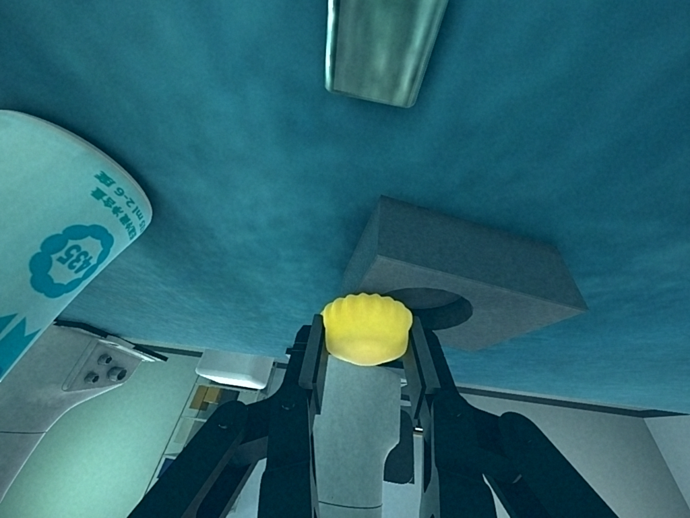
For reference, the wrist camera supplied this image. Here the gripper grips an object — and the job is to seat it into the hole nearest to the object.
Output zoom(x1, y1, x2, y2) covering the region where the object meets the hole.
zoom(210, 160, 510, 460)
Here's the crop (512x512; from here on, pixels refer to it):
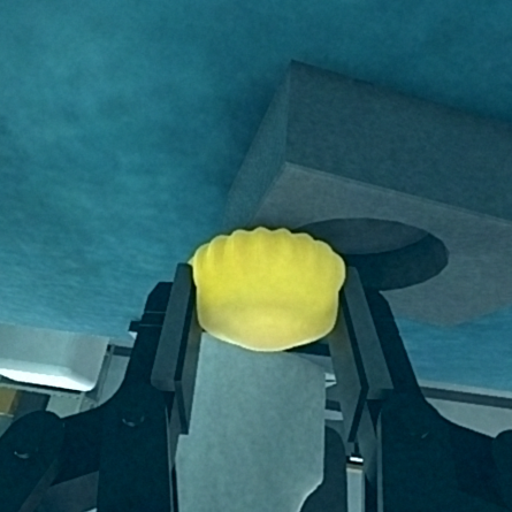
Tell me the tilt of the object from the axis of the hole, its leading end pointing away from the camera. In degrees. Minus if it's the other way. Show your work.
Leading end at (265, 265)
20 mm back along its center line: (265, 332)
If it were straight, that would be at (259, 334)
The difference has a component of 1.8 px toward the camera
At about 1.09 px/mm, that's 1.8 / 1.09 = 1.7 mm
Its rear end leans asin(1.7 / 20) = 5° that way, so its leading end points away from the camera
Final answer: +5
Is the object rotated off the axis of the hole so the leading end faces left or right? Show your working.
Leading end at (265, 265)
20 mm back along its center line: (265, 332)
If it were straight, that would be at (259, 334)
The difference has a component of 7.1 px right
At about 3.69 px/mm, that's 7.1 / 3.69 = 1.9 mm
Its rear end leans asin(1.9 / 20) = 5° that way, so its leading end points left
Final answer: left
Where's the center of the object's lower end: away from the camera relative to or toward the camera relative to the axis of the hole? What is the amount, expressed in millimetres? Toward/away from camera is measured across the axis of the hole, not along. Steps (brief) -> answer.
Leading end at (265, 265), hole at (355, 260)
Gap along the axis ≈ 2.7 mm
Pushed straight in, it lands at (265, 257)
Its miss has a component of 2.2 px away from the camera
Scale that way ≈ 1.44 px/mm
Offset = 2.2 / 1.44 = 1.5 mm
Final answer: away, 1.5 mm
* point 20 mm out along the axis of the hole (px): (359, 331)
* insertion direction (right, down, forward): [0.13, -0.80, 0.59]
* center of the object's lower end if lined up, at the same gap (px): (355, 269)
